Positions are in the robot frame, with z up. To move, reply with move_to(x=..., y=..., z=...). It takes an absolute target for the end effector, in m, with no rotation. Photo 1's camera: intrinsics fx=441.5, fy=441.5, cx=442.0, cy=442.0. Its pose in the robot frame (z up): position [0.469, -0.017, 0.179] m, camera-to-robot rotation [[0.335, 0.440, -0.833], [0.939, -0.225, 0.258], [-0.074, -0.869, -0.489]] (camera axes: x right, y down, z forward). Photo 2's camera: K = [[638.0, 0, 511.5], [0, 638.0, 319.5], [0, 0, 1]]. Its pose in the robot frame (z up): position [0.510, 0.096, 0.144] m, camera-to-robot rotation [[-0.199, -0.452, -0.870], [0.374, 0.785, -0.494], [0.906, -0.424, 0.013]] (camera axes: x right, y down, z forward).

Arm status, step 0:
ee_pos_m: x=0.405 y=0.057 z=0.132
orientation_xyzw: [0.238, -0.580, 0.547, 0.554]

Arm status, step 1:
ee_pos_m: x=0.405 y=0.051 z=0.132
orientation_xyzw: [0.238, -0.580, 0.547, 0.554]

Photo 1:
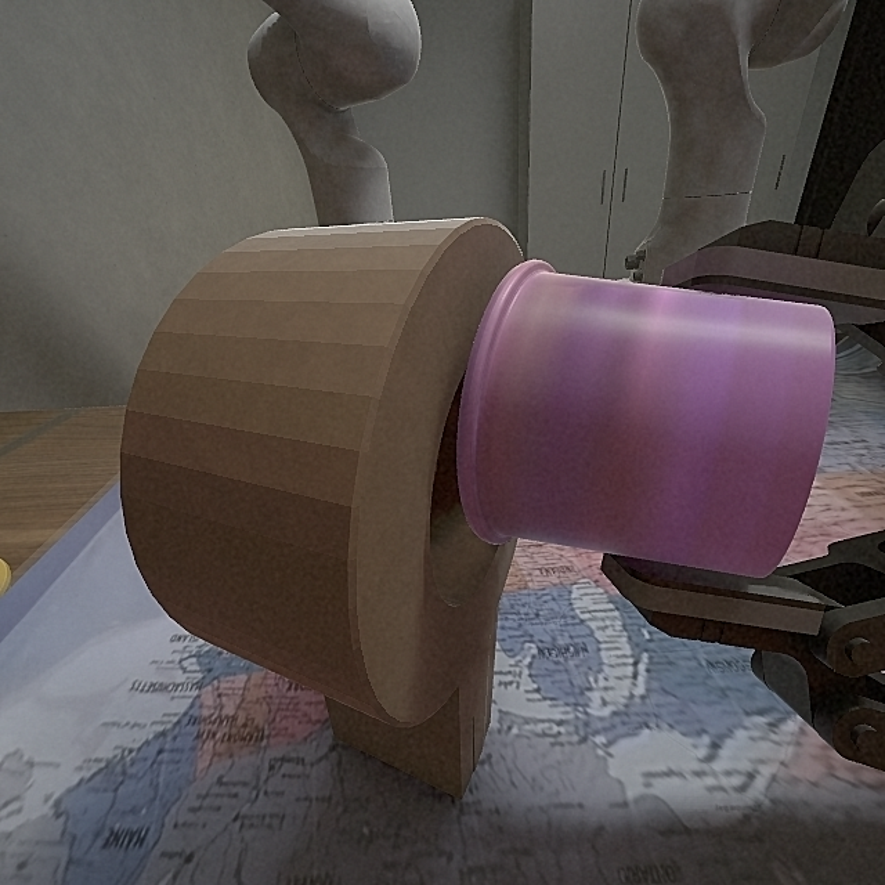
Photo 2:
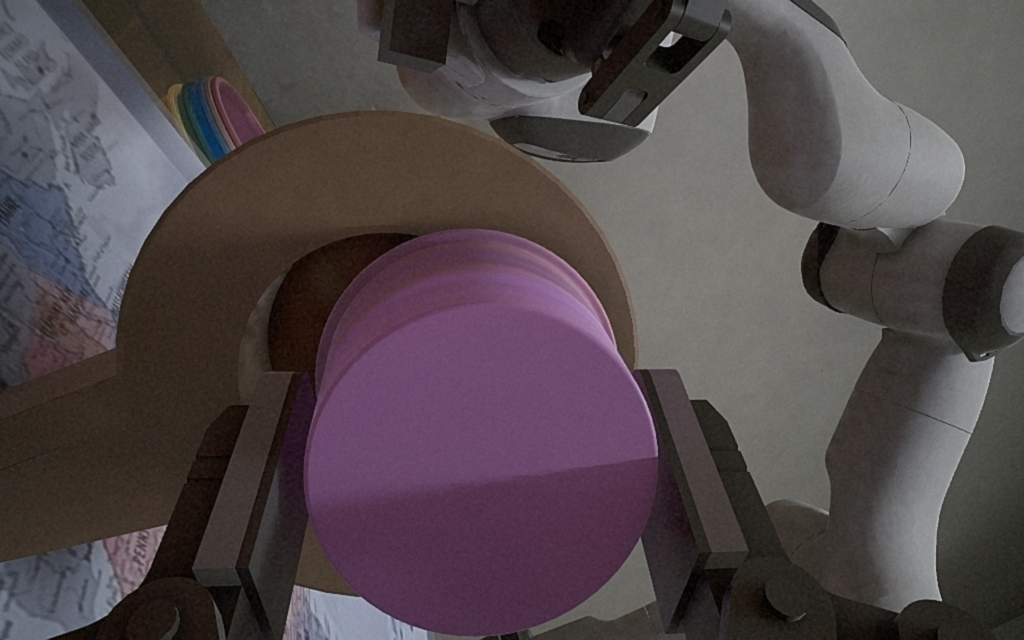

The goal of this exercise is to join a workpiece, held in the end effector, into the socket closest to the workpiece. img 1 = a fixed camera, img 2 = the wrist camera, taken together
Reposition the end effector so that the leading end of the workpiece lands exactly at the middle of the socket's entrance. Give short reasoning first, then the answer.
Now at x=0.405 y=0.051 z=0.132
Move by x=0.000 y=-0.009 z=-0.017
x: 0.405 + 0.000 = 0.405
y: 0.051 - 0.009 = 0.042
z: 0.132 - 0.017 = 0.115
Final answer: move_to(x=0.405, y=0.042, z=0.115)
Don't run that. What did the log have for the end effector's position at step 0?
x=0.405 y=0.057 z=0.132
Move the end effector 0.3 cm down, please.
move_to(x=0.405, y=0.051, z=0.129)
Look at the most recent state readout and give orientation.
[0.238, -0.580, 0.547, 0.554]
